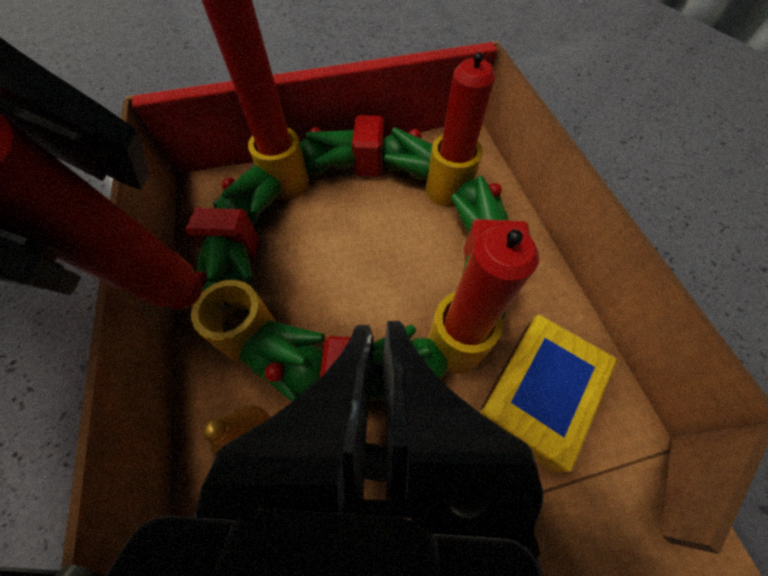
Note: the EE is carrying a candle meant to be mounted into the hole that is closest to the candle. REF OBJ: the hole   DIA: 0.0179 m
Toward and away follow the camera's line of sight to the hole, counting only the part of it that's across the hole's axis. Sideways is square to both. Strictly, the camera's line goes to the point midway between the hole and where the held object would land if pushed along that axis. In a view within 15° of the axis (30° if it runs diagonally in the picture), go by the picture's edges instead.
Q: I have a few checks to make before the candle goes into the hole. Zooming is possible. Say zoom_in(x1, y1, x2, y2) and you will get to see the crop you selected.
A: zoom_in(50, 200, 260, 410)
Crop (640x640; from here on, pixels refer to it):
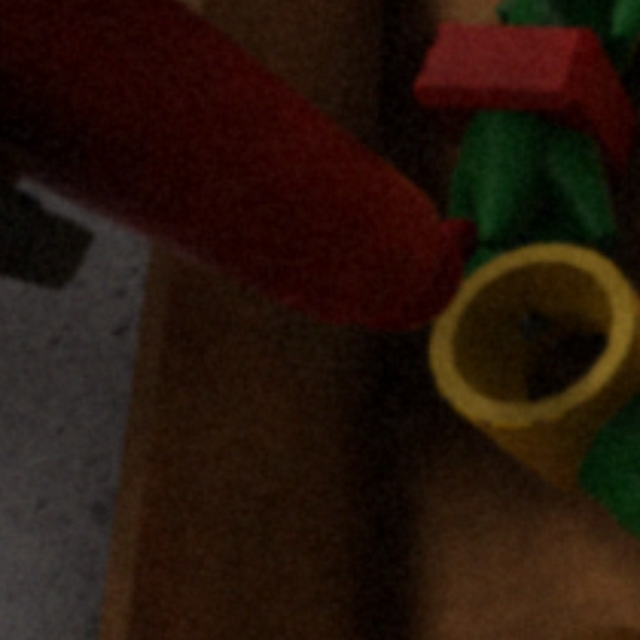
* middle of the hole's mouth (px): (533, 330)
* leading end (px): (411, 280)
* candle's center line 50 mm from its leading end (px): (10, 29)
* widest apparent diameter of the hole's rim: 169 px
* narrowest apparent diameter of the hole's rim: 131 px
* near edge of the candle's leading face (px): (447, 316)
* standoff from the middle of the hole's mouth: 12.6 mm
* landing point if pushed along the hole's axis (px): (464, 330)
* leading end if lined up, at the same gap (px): (487, 280)
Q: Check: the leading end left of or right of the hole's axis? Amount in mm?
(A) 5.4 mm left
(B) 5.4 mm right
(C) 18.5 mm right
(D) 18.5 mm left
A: A
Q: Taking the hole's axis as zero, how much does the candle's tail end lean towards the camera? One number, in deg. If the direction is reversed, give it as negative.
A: +6
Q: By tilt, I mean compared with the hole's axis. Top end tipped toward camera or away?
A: toward
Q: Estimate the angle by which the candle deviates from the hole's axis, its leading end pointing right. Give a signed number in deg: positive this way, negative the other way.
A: +6
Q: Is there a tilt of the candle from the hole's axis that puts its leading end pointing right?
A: yes
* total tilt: 9°
